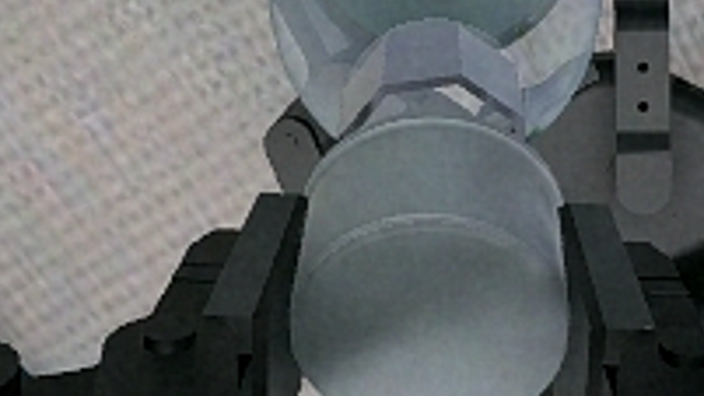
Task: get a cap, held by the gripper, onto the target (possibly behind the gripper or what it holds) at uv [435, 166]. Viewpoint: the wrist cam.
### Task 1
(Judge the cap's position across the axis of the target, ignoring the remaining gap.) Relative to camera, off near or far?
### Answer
Far
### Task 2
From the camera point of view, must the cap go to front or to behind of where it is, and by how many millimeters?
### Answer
To front, 4.5 mm
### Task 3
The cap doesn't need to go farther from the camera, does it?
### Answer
No, it doesn't.
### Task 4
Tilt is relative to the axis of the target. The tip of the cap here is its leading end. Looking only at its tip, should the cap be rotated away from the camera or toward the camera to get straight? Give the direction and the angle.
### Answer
Away from the camera, 5°
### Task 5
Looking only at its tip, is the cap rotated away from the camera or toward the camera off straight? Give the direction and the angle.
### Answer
Toward the camera, 5°
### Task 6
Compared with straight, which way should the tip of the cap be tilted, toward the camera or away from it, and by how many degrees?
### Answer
Away from the camera, 5°
